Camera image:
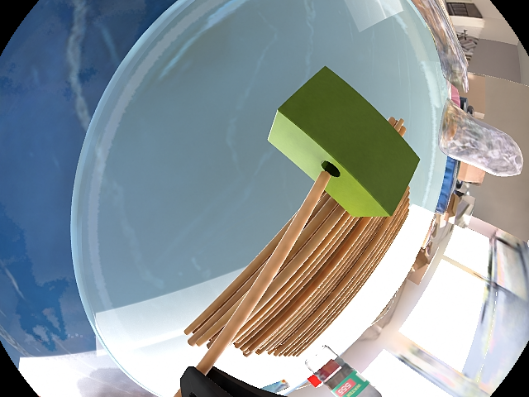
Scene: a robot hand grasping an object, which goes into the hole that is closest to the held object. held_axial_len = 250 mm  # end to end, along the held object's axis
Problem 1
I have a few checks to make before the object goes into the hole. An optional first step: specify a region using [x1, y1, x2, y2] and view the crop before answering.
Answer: [260, 130, 360, 230]
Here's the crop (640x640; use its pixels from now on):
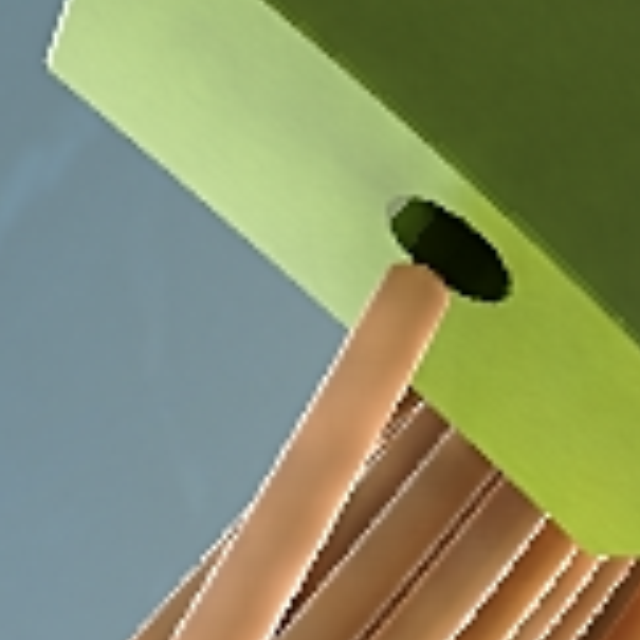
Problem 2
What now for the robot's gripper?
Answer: Swing the object's rear end 9° left, pivoting on its leading end. Then push it straight in.
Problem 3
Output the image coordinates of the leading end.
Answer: (423, 275)
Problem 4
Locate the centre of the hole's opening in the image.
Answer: (448, 250)
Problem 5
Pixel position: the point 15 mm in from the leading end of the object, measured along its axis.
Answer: (328, 450)
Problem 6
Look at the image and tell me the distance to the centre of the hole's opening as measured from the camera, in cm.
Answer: 9.9 cm
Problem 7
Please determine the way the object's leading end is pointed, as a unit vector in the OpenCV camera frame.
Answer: [0.52, -0.85, 0.13]
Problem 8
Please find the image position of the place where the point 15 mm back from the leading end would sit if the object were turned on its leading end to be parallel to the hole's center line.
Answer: (301, 431)
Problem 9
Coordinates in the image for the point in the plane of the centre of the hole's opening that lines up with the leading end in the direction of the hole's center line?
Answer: (443, 249)
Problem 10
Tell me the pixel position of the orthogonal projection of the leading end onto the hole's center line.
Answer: (427, 277)
